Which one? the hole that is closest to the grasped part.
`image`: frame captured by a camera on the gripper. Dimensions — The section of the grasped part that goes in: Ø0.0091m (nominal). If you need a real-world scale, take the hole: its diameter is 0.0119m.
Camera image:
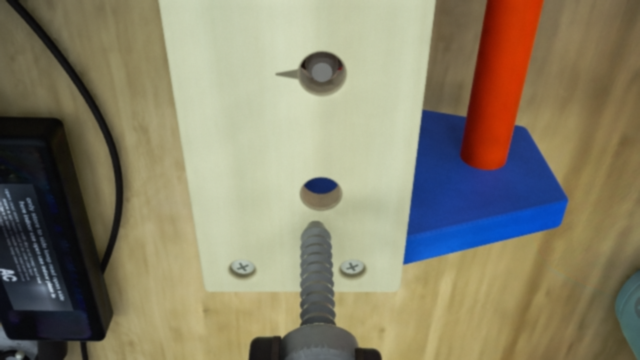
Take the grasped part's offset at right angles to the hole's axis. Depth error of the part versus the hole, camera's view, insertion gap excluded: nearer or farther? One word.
farther
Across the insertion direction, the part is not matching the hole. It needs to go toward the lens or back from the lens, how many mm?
Toward the lens, 4.6 mm.
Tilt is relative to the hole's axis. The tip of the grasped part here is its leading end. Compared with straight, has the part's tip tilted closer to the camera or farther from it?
Closer to the camera.
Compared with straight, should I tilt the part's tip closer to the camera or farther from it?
Farther from the camera.
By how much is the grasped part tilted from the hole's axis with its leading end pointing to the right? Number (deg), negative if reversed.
-1.0
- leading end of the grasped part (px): (315, 227)
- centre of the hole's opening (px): (321, 194)
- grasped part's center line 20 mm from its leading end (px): (316, 279)
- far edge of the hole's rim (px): (321, 210)
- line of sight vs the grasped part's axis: 44.2°
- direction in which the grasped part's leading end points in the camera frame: [-0.02, -0.64, 0.77]
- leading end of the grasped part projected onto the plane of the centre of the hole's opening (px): (315, 206)
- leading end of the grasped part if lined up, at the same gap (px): (321, 215)
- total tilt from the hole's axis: 4.0°
